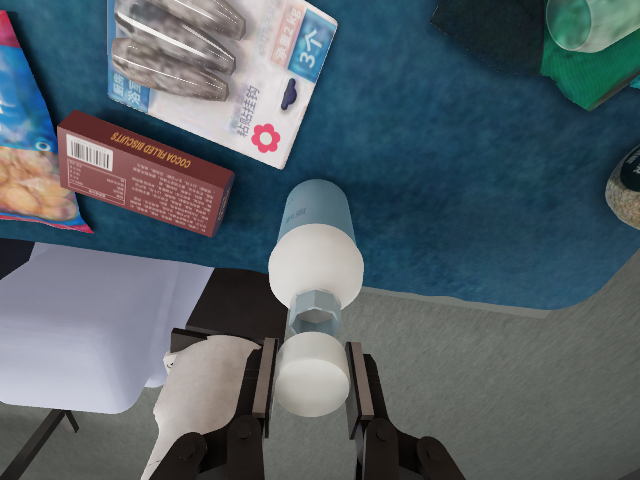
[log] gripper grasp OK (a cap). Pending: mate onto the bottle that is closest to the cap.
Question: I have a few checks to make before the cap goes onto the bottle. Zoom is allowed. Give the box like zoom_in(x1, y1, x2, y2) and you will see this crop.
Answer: zoom_in(250, 280, 380, 410)
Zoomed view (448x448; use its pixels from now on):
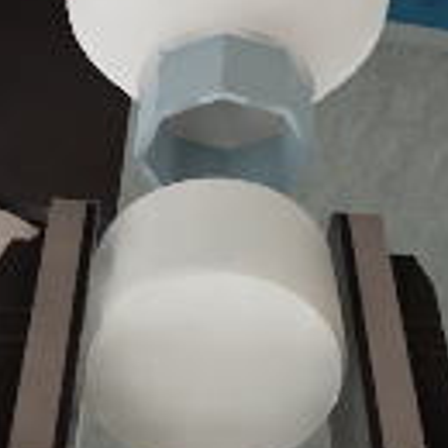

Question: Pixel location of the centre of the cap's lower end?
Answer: (212, 279)

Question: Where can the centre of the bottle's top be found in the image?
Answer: (225, 157)

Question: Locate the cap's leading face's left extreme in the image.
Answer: (91, 280)

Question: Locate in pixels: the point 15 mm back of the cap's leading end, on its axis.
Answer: (213, 360)

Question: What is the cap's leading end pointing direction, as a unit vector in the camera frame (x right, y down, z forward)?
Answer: [-0.04, -0.32, 0.95]

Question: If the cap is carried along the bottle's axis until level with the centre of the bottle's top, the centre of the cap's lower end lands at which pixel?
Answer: (215, 167)

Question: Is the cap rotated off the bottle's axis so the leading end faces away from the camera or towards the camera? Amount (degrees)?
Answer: away, 13°

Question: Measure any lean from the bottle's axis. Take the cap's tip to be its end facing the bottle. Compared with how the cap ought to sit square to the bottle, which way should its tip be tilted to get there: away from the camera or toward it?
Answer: Toward it

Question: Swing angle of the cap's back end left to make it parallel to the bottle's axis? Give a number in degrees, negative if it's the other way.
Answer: +2

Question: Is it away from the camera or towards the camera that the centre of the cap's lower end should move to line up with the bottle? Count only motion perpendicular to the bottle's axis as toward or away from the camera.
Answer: towards

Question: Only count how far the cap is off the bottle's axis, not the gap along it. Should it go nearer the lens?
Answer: Yes
